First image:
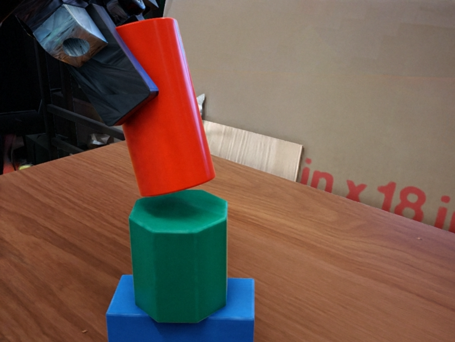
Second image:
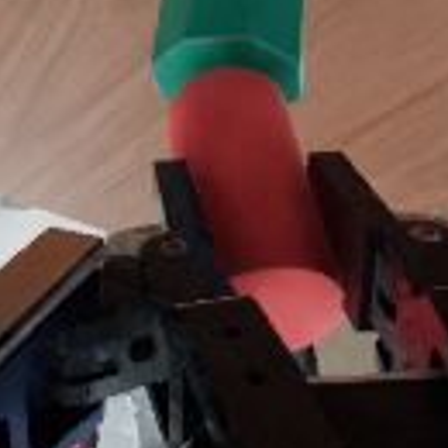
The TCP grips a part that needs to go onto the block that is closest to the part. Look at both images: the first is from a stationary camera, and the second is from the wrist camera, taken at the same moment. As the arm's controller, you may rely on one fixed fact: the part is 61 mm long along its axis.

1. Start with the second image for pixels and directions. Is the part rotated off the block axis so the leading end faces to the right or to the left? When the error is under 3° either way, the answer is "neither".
left

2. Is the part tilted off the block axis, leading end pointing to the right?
no

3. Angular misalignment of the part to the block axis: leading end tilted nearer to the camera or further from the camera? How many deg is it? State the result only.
17° further

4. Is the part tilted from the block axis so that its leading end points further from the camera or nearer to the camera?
further
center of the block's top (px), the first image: [179, 207]
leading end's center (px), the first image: [178, 186]
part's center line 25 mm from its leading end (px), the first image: [162, 122]
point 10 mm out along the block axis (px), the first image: [178, 184]
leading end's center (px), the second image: [225, 112]
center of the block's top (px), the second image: [226, 83]
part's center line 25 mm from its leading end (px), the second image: [240, 184]
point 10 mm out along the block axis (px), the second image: [223, 116]
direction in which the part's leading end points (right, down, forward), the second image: [-0.03, -0.67, 0.74]
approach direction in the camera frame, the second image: [0.14, -0.85, 0.50]
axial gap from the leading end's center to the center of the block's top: 9.1 mm
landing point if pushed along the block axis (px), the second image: [227, 83]
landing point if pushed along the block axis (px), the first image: [179, 207]

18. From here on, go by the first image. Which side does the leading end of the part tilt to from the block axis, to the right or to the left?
right
